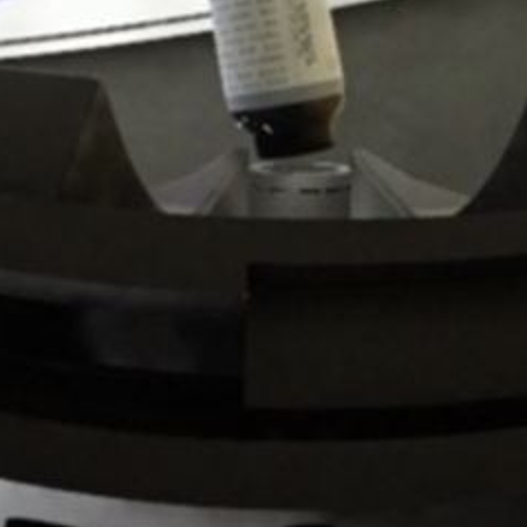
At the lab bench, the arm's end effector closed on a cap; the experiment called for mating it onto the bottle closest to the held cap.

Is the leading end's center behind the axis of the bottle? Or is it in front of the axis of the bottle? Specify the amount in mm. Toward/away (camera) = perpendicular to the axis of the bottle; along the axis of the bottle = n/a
Hard to tell from this view: probably between 10 mm in front and 8 mm behind. A closer look or another angle would help.

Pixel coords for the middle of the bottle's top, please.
(297, 152)

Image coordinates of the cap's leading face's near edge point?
(301, 175)

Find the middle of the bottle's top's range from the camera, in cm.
16.7 cm

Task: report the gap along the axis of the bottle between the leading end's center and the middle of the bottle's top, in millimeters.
4

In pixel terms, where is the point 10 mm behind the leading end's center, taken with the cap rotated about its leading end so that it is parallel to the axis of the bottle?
(309, 214)

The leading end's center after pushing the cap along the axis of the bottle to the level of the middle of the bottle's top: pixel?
(296, 151)

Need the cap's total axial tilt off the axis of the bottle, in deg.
12
